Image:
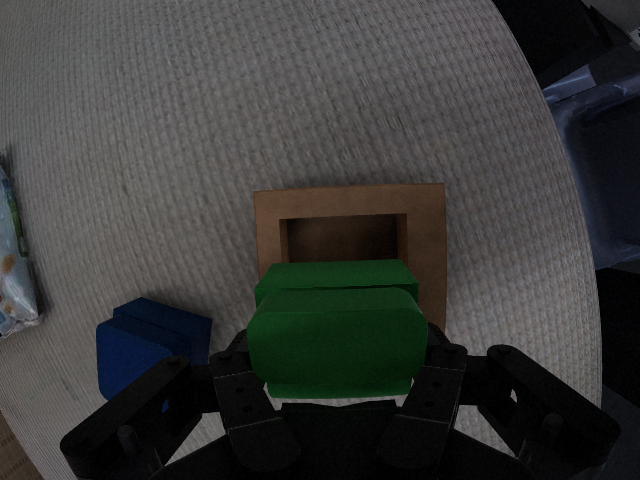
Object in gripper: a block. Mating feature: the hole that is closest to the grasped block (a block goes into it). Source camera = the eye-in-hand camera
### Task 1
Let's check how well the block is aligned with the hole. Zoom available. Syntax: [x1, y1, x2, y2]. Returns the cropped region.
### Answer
[160, 110, 530, 480]
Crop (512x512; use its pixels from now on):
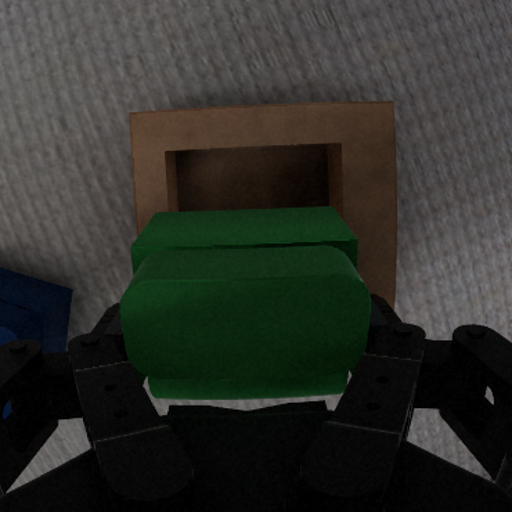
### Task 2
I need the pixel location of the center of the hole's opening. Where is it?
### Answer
(257, 234)
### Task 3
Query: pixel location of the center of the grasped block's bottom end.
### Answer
(246, 291)
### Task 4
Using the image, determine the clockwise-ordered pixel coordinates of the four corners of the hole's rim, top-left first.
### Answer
(164, 151), (341, 142), (343, 311), (176, 319)
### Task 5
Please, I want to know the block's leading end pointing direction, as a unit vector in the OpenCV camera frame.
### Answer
[0.05, -0.19, 0.98]
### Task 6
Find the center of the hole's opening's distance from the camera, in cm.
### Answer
16.9 cm
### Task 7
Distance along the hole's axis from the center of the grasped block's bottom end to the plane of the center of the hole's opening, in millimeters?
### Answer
Hard to tell from nearly end-on: about 0 to 14 mm. A look from the side would settle it.
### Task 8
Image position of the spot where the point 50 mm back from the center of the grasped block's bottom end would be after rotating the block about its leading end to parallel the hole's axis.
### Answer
(249, 350)
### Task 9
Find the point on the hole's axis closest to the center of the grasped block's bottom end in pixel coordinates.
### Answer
(258, 239)
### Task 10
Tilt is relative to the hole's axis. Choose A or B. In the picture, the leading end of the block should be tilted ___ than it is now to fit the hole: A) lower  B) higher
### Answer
A
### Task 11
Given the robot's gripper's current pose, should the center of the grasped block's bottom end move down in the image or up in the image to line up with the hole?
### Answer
Up
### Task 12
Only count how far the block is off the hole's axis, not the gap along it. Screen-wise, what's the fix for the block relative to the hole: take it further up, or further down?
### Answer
Take it further up on the screen.
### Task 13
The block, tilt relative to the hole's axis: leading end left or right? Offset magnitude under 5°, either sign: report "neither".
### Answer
neither
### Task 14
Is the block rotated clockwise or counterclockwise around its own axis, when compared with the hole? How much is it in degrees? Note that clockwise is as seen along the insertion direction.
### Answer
Clockwise, 1°
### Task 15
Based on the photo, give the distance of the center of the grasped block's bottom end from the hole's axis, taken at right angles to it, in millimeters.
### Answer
20.3 mm
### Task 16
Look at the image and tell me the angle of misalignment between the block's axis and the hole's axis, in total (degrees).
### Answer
7°
